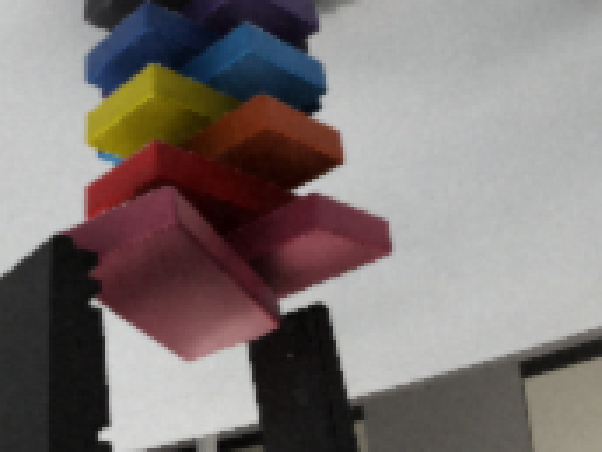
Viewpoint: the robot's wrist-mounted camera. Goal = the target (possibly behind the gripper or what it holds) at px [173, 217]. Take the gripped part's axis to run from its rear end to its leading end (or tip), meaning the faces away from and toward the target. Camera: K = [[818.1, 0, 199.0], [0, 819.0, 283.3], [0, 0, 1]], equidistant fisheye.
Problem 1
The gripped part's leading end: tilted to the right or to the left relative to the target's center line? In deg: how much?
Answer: Left, 7 degrees
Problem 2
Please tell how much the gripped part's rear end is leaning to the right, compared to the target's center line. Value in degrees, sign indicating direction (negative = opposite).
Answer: 7
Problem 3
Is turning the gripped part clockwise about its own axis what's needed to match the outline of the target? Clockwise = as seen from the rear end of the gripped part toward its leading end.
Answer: No
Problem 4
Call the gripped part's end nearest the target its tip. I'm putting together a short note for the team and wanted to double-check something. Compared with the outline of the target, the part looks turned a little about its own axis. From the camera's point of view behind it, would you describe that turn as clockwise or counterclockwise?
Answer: Clockwise
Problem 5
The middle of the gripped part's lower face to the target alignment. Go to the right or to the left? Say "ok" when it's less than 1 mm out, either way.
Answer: ok
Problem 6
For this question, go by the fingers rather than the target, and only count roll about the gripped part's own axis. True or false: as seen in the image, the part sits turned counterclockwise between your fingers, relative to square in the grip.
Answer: False
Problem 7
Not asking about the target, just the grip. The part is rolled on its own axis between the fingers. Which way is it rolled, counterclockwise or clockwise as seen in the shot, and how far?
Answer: Clockwise, 25°
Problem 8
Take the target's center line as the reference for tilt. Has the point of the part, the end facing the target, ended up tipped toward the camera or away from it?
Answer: Away from it
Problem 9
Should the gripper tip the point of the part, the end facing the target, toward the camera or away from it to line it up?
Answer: Toward the camera
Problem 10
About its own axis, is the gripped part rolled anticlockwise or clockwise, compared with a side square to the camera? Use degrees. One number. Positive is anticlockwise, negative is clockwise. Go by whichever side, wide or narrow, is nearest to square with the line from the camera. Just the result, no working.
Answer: 21
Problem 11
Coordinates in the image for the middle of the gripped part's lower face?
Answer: [176, 268]
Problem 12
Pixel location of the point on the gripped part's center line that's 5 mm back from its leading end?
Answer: [181, 295]
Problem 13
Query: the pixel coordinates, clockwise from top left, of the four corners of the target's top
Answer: [80, 222], [157, 174], [266, 213], [186, 252]
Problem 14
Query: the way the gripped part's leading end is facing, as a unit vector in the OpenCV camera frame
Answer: [-0.18, -0.86, 0.47]
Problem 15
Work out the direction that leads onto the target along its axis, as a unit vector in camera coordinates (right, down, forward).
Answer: [-0.06, -0.94, 0.35]
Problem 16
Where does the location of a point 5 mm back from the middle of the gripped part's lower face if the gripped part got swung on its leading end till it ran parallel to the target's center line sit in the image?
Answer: [177, 297]
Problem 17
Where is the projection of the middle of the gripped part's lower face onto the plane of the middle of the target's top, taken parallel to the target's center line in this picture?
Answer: [173, 216]
